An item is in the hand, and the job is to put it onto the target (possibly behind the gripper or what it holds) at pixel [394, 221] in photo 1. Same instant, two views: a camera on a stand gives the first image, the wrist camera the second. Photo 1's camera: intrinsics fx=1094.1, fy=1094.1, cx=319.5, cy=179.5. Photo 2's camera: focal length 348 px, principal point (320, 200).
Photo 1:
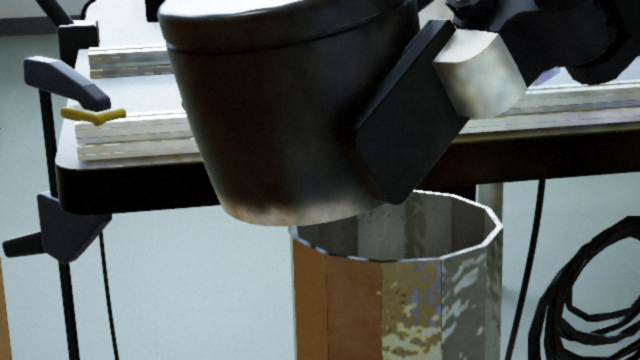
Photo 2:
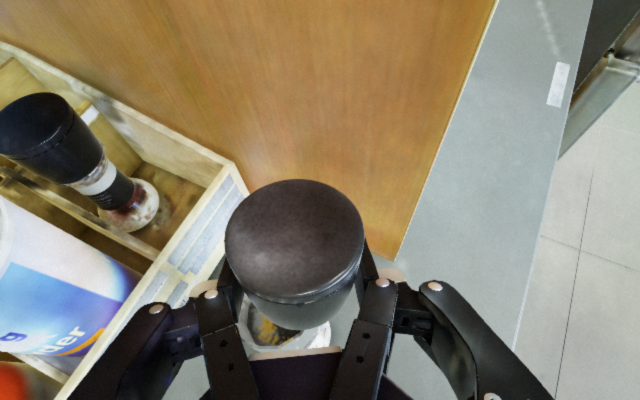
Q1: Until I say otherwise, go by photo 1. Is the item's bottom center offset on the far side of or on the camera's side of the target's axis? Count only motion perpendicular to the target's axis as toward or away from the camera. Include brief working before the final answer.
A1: Photo 1: bottom at (324, 182), target at (394, 221)
Photo 2: bottom at (301, 281), target at (269, 299)
Let g be the gap along the axis, d the offset away from photo 1's camera, and s the offset to the right in photo 1
s ≈ -16.7 mm
In photo 1 it looks 9.4 mm out along the axis: 0.94 g + 0.35 d + 0.01 s = 9.4
In photo 2 it looks -4.4 mm out along the axis: 0.29 g - 0.94 d - 0.17 s = -4.4
Solving: g = 6.6 mm, d = 9.7 mm
Final answer: far side
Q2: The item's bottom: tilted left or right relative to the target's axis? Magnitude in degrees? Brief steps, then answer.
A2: Bottom at (324, 182)
30 mm back along its center line: (299, 65)
If it were straight, that would be at (321, 60)
The difference has a component of 22.0 px left
At about 4.29 px/mm, that's 22.0 / 4.29 = 5.1 mm
Its tail end leans asin(5.1 / 30) = 10° that way, so its bottom points right
Final answer: right, 10°
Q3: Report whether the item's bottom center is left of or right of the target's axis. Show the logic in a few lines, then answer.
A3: Bottom at (324, 182), target at (394, 221)
Gap along the axis ≈ 6.7 mm
Pushed straight on, it lands at (324, 208)
Its miss has a component of 69.8 px left
Scale that way ≈ 4.18 px/mm
Offset = 69.8 / 4.18 = 16.7 mm
Final answer: left
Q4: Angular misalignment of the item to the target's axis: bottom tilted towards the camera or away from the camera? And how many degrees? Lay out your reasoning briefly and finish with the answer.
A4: If it were straight, the item would be seen about 72° from end-on
It's seen about 68° from end-on
Its tail end leans 72 - 68 = 4° towards the camera, so its bottom points away from the camera
Final answer: away, 4°
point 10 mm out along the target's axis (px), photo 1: (394, 181)
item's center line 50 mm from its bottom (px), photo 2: (293, 228)
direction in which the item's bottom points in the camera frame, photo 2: [0.02, 0.62, 0.78]
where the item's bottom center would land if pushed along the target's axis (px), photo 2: (302, 285)
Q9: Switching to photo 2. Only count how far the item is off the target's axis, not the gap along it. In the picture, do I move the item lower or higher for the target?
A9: Move it lower in the picture.
